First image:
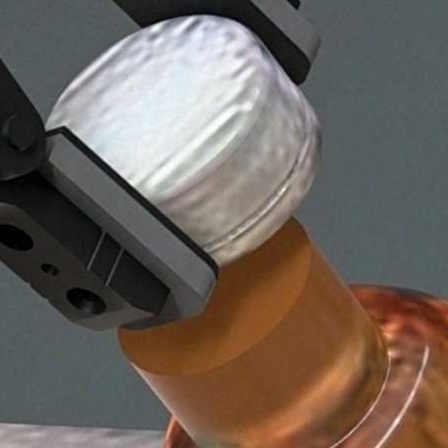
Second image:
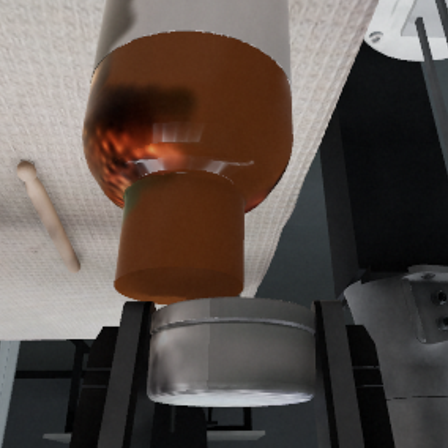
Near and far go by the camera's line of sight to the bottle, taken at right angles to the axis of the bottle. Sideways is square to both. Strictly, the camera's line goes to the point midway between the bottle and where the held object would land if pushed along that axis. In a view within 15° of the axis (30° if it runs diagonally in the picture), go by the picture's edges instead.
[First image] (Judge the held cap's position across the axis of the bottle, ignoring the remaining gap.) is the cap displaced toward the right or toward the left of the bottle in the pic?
toward the right
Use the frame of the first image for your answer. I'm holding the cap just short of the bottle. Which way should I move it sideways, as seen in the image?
Left.
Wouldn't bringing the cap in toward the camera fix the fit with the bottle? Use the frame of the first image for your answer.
Yes
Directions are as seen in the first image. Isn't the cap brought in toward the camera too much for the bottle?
No
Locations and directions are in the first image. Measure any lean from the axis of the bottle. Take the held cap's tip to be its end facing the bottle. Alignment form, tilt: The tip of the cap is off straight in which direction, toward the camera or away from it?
The tip is off straight by 2° away from the camera.
